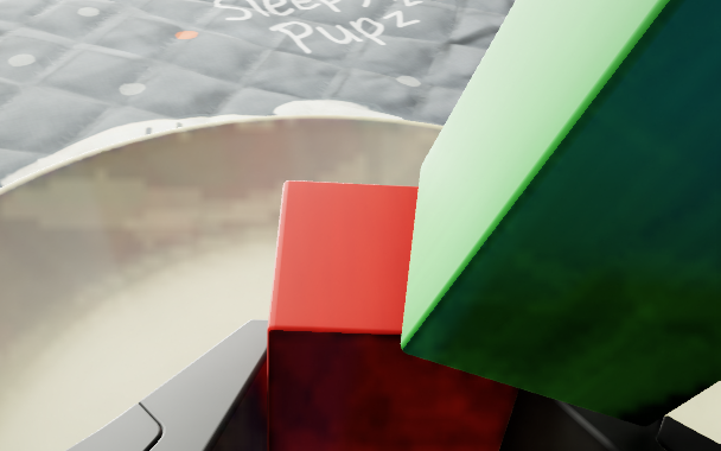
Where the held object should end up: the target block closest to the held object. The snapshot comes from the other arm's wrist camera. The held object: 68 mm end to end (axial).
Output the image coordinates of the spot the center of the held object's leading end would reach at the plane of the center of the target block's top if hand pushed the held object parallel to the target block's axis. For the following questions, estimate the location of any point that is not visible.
x=511, y=323
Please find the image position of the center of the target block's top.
x=394, y=247
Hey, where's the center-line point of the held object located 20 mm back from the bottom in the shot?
x=624, y=173
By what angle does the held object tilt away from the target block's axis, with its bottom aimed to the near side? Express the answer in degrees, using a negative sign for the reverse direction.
-9
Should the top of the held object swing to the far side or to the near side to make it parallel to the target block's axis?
Far side
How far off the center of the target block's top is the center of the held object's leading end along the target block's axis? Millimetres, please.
6.1 mm
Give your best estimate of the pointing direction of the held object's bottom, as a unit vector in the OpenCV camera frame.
[-0.30, 0.61, 0.73]
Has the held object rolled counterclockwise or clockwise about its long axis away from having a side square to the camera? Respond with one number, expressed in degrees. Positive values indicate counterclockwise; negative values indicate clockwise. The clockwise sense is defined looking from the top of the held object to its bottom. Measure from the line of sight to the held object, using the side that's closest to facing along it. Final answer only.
32
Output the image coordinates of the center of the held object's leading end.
x=522, y=286
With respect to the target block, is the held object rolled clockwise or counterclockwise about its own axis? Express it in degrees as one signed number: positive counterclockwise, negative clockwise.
-7
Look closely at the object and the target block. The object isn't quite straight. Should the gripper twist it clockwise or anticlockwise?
anticlockwise
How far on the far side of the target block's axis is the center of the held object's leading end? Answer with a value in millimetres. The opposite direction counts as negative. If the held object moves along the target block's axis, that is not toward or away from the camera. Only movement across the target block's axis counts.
-9.2
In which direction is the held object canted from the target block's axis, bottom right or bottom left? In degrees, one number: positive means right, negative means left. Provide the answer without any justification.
-16
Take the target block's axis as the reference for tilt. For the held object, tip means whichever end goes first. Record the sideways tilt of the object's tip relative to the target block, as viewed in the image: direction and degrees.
Left, 16°
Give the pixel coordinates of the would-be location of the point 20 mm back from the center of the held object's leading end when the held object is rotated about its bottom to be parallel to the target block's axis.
x=567, y=138
